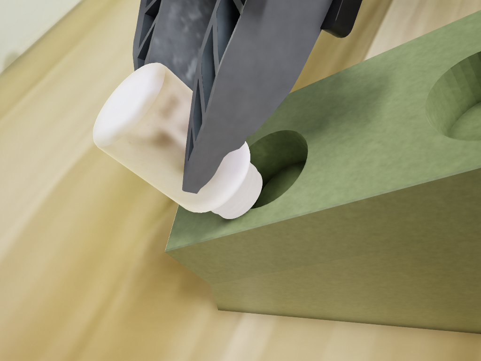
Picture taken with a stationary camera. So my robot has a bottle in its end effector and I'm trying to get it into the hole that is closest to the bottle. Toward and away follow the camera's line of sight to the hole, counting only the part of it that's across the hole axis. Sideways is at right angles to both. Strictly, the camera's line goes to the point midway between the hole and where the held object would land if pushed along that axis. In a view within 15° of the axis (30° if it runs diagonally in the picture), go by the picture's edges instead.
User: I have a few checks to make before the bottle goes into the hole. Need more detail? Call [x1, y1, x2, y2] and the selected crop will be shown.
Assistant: [120, 70, 380, 330]
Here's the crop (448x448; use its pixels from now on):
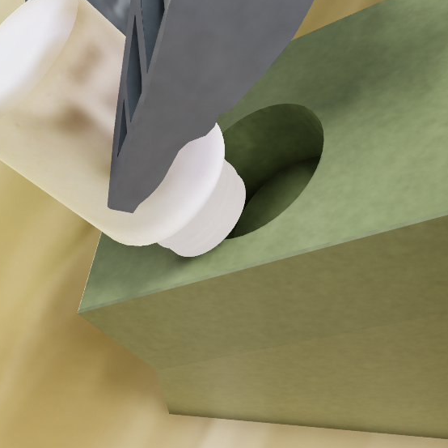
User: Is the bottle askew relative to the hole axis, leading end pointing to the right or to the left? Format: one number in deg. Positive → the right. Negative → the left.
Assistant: 4
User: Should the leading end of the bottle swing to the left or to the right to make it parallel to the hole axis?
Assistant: left
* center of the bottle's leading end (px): (205, 212)
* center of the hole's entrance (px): (250, 168)
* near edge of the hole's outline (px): (290, 205)
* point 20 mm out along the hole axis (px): (196, 111)
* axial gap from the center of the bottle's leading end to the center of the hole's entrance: 0.001 m
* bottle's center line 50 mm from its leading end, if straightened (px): (45, 60)
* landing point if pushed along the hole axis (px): (207, 214)
